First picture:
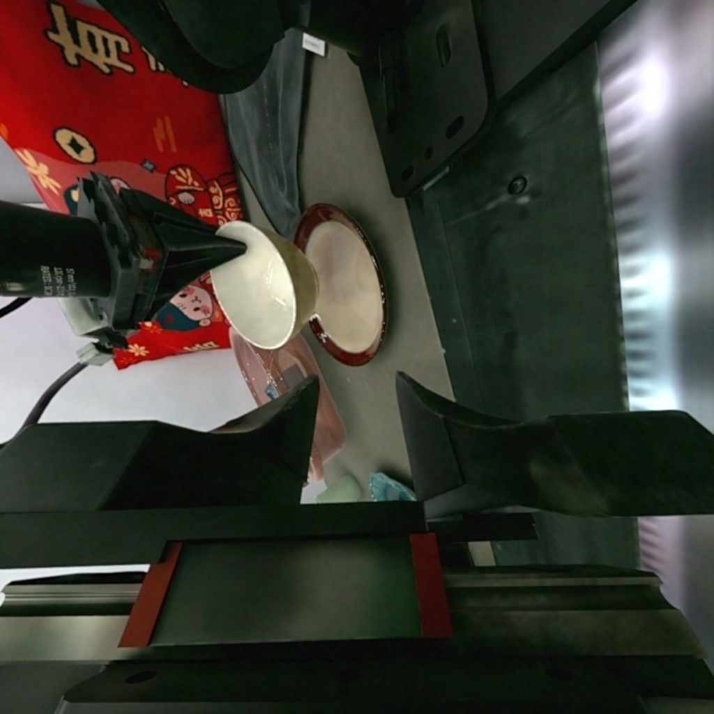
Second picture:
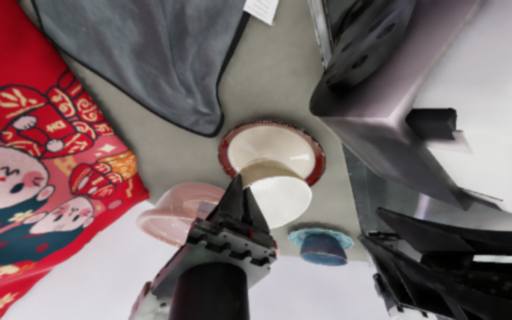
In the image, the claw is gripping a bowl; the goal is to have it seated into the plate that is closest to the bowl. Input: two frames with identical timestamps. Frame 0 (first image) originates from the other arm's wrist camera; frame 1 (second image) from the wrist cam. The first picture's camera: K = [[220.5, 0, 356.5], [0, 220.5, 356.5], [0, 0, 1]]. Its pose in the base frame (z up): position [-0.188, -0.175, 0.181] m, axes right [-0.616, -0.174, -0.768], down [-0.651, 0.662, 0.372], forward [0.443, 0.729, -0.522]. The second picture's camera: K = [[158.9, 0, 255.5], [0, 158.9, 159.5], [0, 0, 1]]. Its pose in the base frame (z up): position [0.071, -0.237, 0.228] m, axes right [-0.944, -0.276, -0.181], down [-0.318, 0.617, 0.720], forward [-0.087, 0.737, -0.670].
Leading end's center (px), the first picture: [296, 283]
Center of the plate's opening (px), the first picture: [329, 296]
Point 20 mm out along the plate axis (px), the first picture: [316, 300]
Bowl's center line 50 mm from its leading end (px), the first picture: [262, 289]
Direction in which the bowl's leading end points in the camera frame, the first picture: [0.48, -0.40, 0.78]
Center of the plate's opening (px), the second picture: [268, 166]
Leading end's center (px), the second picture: [260, 174]
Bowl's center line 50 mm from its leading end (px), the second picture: [267, 198]
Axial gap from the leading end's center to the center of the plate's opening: 38.7 mm
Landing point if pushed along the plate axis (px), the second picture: [264, 157]
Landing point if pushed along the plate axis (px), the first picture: [323, 277]
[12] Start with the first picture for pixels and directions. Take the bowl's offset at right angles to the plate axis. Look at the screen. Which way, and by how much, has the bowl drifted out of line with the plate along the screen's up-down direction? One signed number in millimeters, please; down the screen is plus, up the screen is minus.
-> -25.0 mm
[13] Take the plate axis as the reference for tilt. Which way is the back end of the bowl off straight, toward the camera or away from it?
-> Toward the camera, by 22°.
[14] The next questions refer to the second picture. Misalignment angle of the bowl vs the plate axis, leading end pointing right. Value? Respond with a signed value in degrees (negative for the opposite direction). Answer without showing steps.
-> -20
